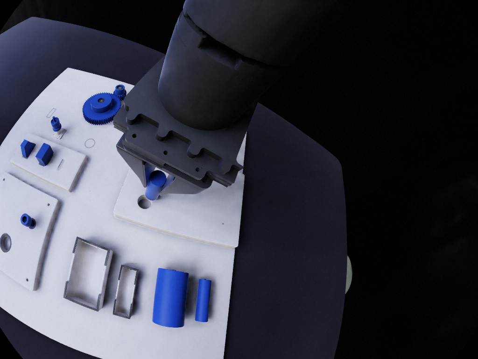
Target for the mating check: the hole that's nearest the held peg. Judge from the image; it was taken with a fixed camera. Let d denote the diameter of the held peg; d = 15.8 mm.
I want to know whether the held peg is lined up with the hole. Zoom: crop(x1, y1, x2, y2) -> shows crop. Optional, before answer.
crop(80, 130, 180, 230)
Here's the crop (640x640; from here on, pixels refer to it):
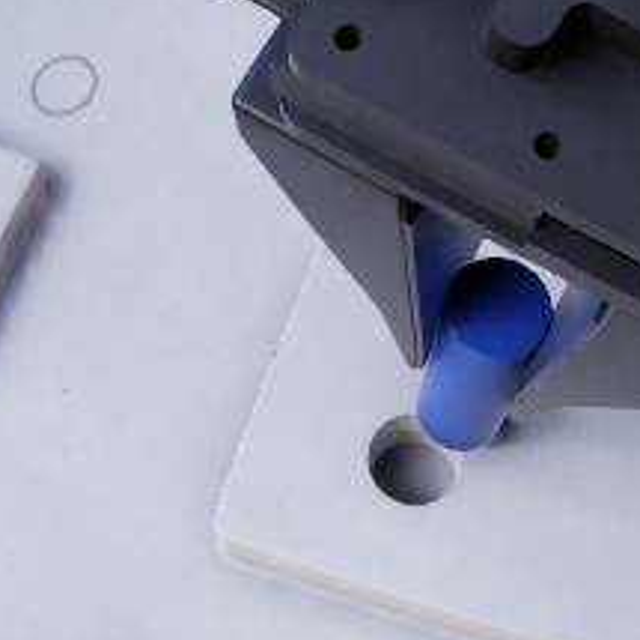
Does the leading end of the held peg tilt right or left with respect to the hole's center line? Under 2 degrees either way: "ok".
left
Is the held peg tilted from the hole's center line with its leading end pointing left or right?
left
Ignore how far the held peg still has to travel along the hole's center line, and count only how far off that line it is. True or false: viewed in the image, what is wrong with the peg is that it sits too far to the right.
True
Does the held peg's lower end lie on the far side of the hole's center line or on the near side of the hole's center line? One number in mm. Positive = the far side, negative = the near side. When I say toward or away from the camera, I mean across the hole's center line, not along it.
8.9
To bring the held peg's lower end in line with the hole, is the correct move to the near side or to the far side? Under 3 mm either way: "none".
near side
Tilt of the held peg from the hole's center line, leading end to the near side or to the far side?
far side
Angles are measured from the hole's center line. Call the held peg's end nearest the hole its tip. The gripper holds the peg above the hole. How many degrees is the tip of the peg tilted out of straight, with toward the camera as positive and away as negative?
-5.0°
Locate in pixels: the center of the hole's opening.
(414, 458)
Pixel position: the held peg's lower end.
(459, 408)
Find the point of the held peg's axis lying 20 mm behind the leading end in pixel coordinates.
(473, 372)
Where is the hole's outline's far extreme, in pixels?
(419, 414)
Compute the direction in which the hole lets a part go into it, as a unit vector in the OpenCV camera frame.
[-0.45, 0.44, 0.78]
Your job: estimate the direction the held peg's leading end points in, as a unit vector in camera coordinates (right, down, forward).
[-0.51, 0.35, 0.78]
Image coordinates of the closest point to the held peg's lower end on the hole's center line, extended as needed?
(414, 450)
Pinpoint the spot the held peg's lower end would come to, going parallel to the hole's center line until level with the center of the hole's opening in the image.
(458, 416)
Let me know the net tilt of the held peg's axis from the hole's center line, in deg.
6.3
